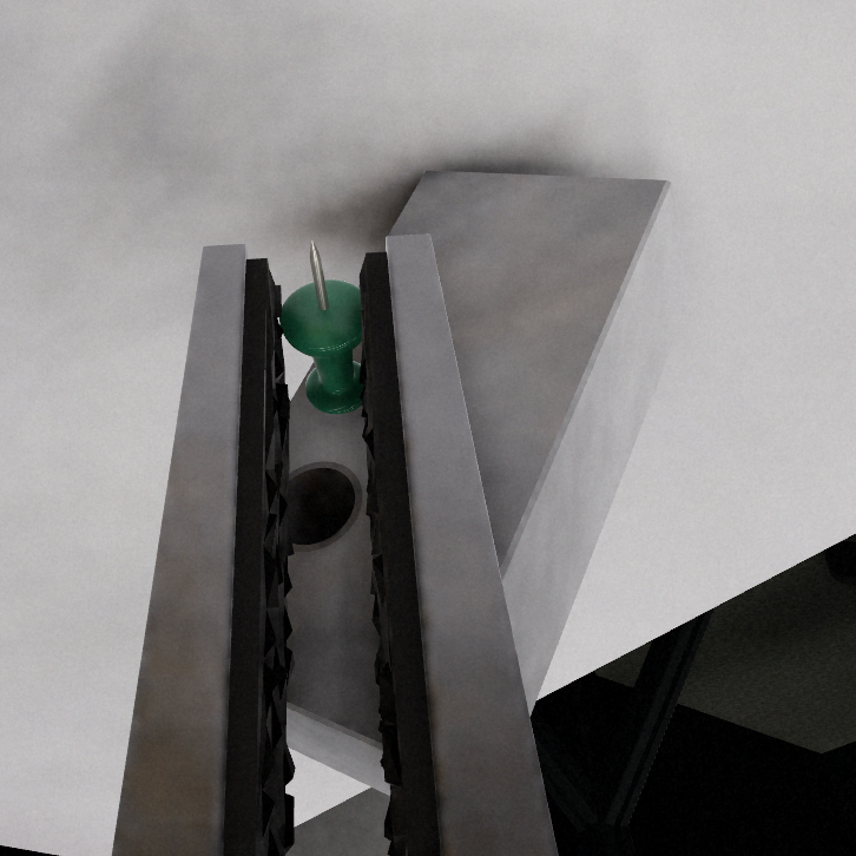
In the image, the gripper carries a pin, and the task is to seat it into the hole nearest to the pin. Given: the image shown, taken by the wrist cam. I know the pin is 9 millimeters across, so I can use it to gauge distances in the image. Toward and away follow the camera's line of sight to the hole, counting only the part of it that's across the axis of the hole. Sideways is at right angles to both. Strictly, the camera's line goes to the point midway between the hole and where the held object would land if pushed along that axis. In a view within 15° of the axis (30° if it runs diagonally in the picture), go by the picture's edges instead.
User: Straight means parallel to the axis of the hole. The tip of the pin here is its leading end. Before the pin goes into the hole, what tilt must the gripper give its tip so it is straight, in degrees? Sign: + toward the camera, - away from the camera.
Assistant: +9°
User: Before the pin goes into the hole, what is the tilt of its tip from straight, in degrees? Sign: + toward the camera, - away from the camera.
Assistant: -9°
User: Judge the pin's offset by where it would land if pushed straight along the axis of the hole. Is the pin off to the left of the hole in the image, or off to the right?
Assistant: It's off to the right.
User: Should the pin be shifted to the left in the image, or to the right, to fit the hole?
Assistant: It should be shifted to the left.
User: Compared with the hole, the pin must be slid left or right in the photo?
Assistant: Left
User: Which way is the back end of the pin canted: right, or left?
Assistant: It's canted right.
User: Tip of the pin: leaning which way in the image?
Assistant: Left
